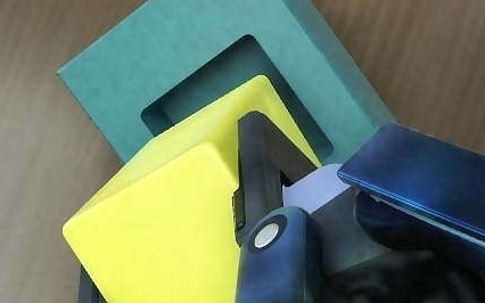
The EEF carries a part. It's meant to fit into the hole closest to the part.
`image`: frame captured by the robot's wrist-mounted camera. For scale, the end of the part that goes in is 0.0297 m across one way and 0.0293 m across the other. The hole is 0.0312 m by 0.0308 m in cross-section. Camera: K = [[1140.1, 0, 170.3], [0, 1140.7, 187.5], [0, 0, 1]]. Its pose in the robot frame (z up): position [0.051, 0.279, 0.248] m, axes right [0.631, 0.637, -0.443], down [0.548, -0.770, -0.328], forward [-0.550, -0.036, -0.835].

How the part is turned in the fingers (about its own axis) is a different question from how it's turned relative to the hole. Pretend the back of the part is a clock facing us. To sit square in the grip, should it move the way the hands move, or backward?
It should move backward, 6°.
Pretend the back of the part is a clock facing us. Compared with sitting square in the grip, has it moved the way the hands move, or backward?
It has moved the way the hands move, 6°.
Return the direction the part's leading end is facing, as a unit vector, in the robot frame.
[-0.52, 0.32, -0.79]
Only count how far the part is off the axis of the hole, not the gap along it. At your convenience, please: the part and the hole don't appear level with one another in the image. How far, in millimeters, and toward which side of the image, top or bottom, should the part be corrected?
Toward the top, 5.2 mm
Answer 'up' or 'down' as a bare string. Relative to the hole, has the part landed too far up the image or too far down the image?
down
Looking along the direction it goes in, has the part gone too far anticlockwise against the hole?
No
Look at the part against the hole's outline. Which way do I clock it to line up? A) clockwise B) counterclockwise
B
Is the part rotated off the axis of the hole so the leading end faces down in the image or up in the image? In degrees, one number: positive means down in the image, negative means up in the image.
-1
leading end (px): [241, 168]
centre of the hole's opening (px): [235, 132]
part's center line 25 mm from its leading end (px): [219, 203]
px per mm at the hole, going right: 4.6
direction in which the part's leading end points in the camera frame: [0.22, -0.27, 0.94]
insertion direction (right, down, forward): [0.23, -0.26, 0.94]
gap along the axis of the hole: 11.0 mm
